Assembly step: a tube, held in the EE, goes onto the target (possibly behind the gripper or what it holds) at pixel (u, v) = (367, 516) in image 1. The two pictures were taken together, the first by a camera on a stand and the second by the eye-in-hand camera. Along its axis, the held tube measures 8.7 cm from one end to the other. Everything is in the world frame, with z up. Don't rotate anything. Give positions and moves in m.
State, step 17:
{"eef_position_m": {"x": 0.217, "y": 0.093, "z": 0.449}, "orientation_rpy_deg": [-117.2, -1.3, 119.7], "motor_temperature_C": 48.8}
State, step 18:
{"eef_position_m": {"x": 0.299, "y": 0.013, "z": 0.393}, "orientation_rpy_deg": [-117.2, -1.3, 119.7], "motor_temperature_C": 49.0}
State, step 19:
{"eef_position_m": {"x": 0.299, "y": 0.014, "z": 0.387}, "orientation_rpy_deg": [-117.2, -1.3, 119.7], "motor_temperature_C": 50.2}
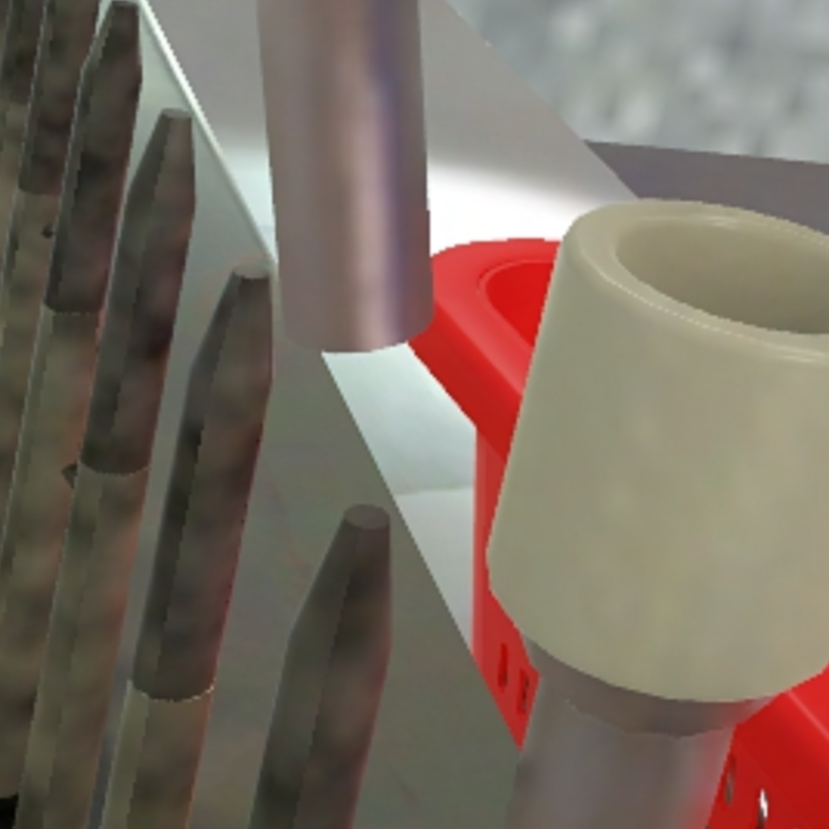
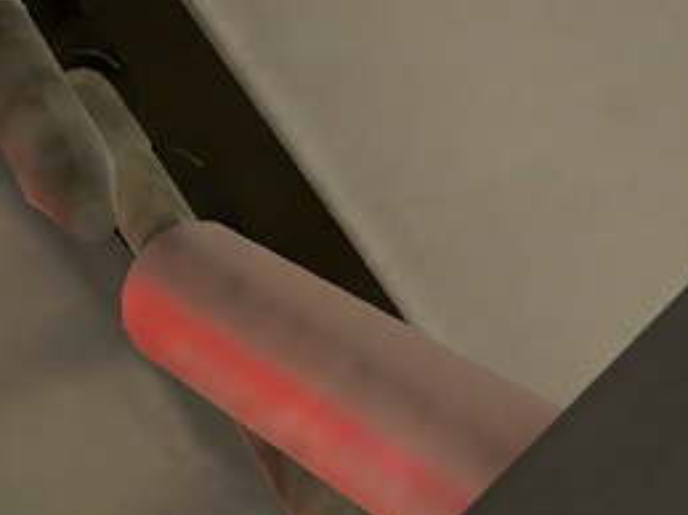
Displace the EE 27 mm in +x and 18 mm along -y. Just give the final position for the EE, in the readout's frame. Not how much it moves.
{"x": 0.326, "y": -0.004, "z": 0.387}
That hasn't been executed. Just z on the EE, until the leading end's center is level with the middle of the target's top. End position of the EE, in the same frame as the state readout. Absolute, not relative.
{"x": 0.299, "y": 0.014, "z": 0.369}
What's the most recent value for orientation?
[-117.2, -1.3, 119.7]
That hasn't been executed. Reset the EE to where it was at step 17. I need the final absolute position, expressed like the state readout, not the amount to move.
{"x": 0.217, "y": 0.093, "z": 0.449}
